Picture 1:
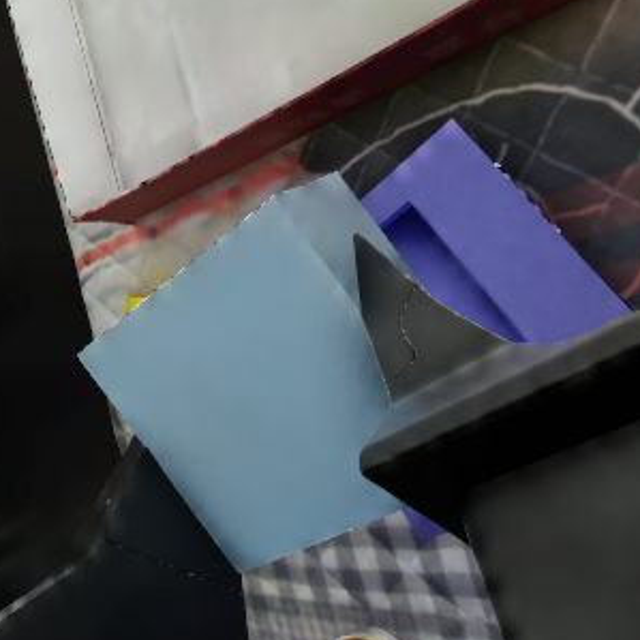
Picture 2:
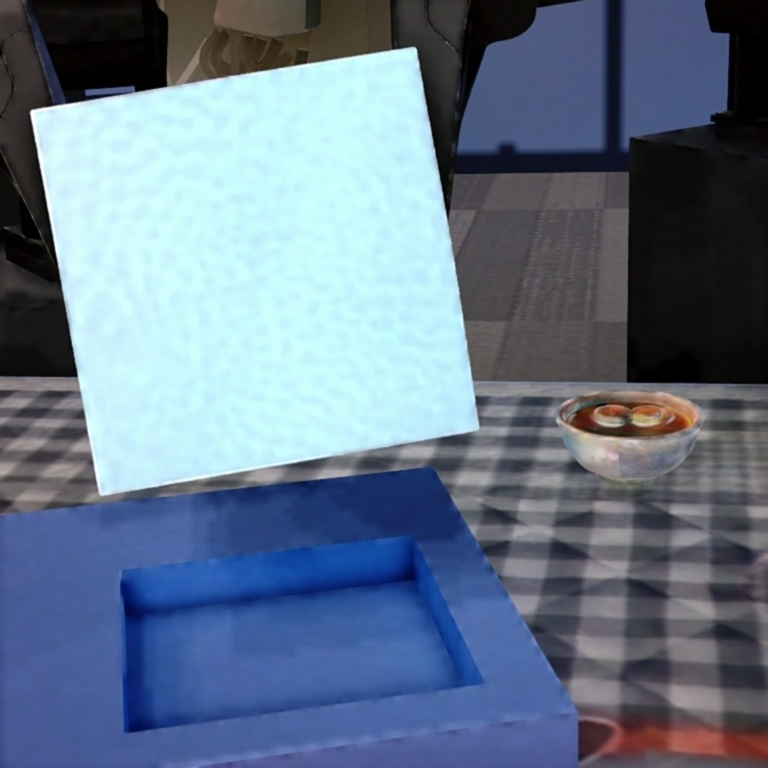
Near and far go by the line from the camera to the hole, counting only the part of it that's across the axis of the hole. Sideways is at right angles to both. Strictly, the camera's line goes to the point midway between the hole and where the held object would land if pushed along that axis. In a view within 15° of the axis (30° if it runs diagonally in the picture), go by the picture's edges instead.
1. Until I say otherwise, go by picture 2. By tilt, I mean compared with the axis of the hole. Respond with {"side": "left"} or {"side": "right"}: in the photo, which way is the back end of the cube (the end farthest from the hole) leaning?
{"side": "left"}

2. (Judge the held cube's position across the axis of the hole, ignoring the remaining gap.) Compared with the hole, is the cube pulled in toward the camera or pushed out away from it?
Pulled in

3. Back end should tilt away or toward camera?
toward

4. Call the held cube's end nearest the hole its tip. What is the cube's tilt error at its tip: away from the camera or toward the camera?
The tip is off by 15° toward the camera.

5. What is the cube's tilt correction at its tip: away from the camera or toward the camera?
The tip needs 15° away from the camera.

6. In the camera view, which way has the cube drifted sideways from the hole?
To the right

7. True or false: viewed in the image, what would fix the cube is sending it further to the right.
False

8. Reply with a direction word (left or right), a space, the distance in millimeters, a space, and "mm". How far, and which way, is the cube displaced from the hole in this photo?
right 3 mm
